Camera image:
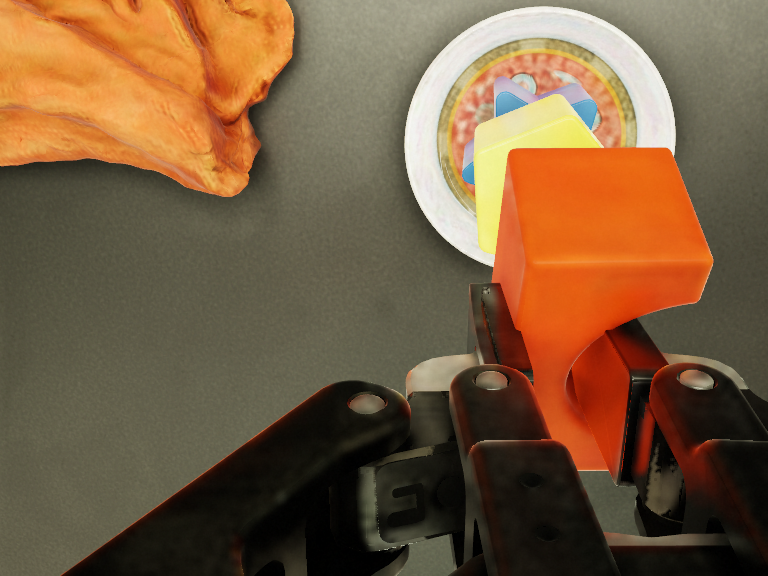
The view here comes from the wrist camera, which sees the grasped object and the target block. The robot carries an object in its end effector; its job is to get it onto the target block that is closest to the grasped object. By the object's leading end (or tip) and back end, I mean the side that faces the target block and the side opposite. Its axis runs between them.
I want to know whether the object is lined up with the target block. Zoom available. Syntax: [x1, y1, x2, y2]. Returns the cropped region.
[318, 10, 768, 460]
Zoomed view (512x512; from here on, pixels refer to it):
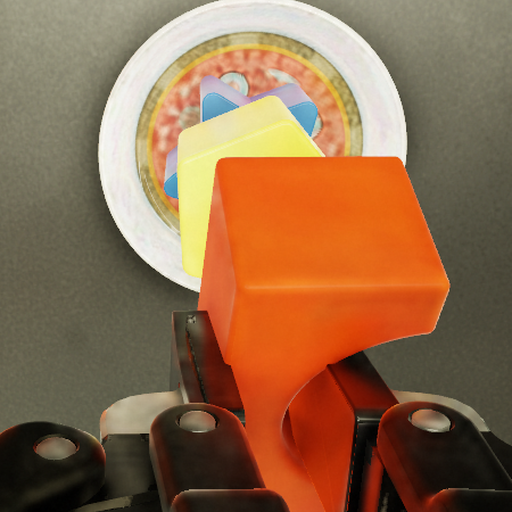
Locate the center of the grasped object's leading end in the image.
(280, 291)
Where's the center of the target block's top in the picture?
(261, 215)
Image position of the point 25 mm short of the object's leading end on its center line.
(304, 400)
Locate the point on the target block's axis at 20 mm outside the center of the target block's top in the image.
(267, 239)
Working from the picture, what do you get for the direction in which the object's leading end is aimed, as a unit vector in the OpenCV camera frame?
[-0.01, -0.72, 0.69]
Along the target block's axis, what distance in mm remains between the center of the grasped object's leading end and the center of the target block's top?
Unclear from nearly end-on: about 29 to 53 mm. A side view would help.
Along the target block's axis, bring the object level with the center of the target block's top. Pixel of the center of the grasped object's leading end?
(265, 228)
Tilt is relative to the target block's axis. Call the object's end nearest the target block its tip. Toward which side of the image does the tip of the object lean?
Left
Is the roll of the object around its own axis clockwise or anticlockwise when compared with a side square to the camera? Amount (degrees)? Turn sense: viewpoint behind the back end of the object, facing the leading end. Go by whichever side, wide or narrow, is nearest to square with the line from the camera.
clockwise, 17°
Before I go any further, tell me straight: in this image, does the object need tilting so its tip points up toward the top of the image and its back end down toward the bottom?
No
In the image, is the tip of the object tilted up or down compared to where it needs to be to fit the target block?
up
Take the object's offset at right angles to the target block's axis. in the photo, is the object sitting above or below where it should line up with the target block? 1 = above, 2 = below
2
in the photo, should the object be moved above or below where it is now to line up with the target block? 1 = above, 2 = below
1
